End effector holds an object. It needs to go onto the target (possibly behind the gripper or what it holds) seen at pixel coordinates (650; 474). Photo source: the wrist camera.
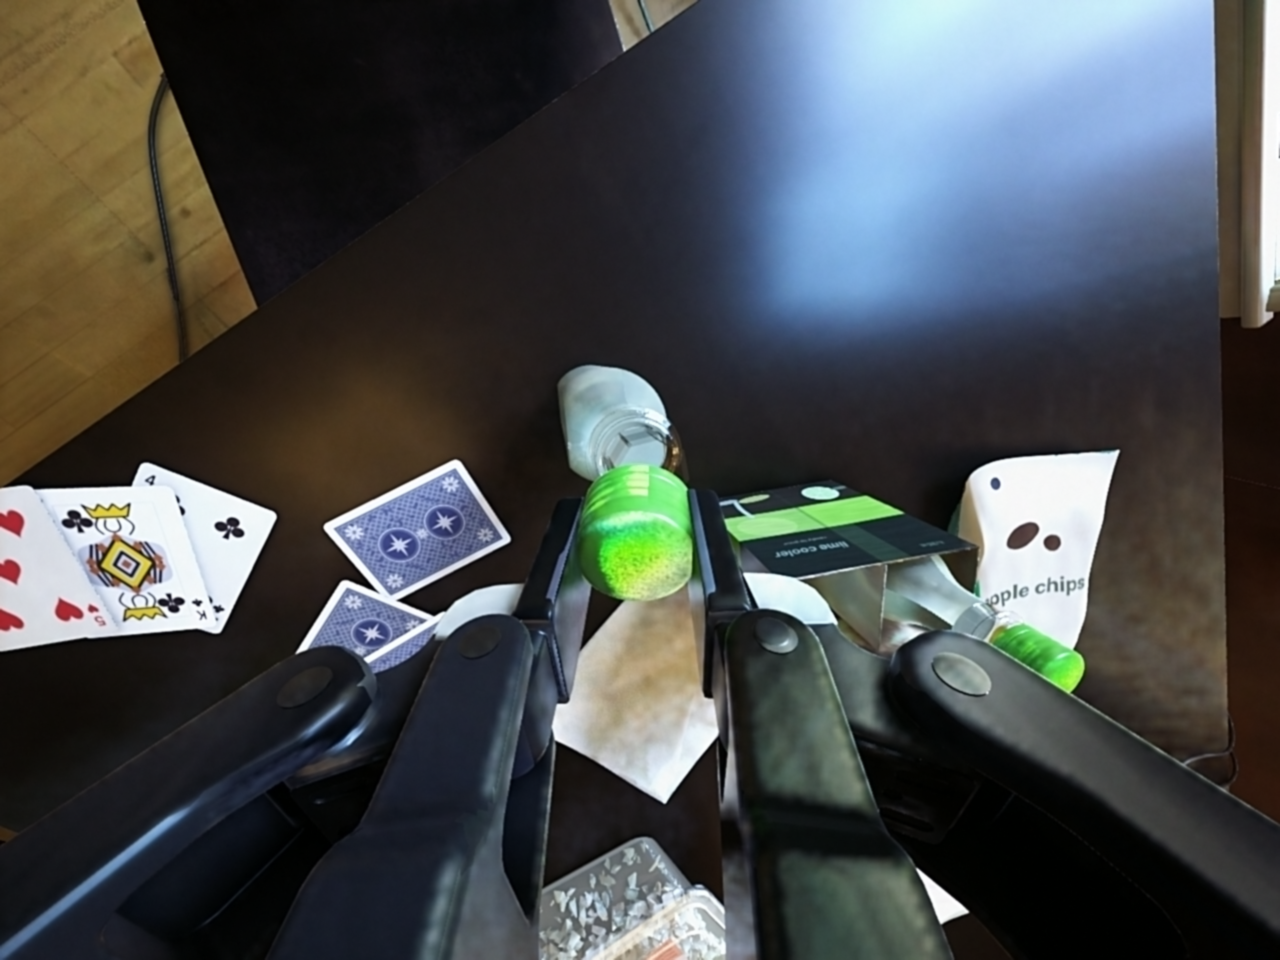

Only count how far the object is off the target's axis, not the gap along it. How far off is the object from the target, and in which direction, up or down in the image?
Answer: 6.6 mm down

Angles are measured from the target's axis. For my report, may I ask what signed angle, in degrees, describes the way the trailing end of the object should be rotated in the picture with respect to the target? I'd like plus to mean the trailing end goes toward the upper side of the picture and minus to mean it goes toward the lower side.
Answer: +15.7°

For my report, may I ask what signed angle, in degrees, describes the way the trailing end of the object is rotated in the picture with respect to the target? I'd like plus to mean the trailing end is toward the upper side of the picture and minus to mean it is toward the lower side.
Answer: -15.7°

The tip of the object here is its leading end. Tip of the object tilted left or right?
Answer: Right

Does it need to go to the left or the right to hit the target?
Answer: right

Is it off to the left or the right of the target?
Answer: left

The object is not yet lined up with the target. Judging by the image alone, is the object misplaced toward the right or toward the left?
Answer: Toward the left
